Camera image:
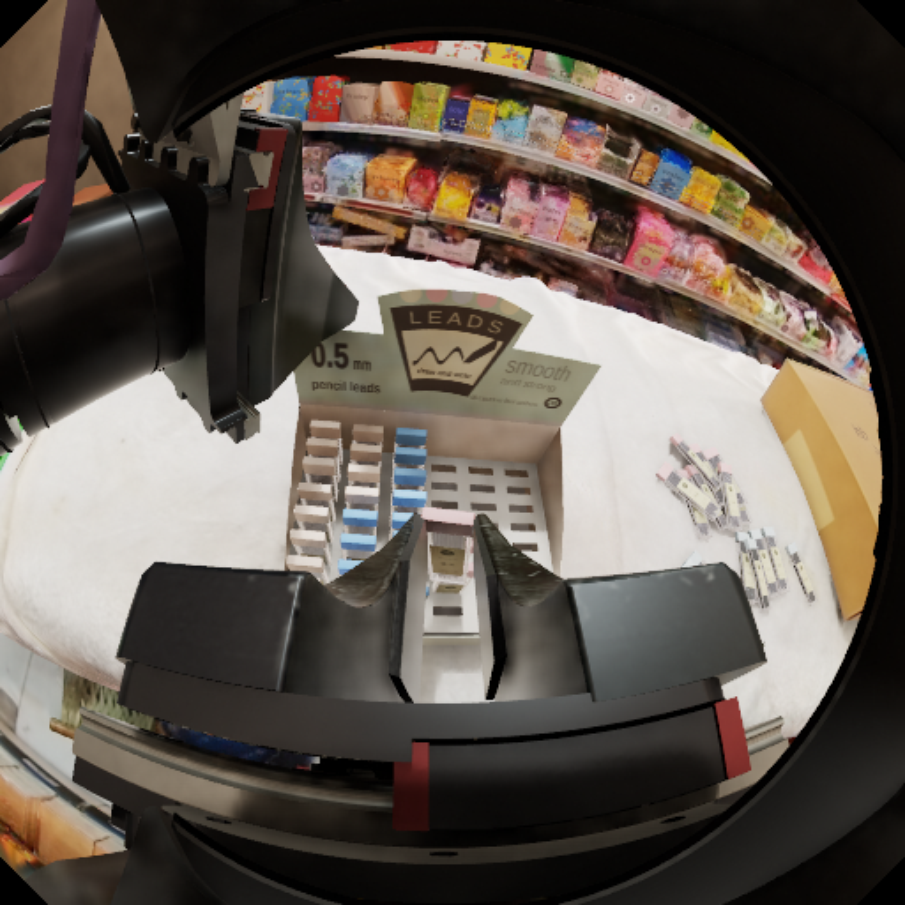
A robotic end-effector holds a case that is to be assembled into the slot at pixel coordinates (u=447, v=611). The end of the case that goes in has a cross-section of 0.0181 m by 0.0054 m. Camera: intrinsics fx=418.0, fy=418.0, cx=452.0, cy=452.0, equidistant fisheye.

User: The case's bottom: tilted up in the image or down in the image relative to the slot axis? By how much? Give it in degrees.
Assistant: up, 1°
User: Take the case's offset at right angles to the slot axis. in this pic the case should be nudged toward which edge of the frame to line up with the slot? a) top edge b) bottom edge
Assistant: b
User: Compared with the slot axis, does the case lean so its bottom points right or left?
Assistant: right
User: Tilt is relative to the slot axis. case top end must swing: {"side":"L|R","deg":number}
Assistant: {"side":"R","deg":10}
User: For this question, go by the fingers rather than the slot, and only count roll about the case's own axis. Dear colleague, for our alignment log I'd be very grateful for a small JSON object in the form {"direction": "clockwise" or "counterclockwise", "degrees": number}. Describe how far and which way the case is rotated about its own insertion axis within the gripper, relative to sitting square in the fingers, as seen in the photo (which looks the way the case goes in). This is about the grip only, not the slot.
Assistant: {"direction": "clockwise", "degrees": 8}
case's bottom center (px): (448, 578)
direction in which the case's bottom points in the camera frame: [-0.01, 0.56, 0.83]
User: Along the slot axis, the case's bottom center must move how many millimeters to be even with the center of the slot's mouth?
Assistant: Can't tell exactly from this far: probably 27 to 53 mm. A closer look would help.
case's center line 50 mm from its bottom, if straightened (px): (470, 540)
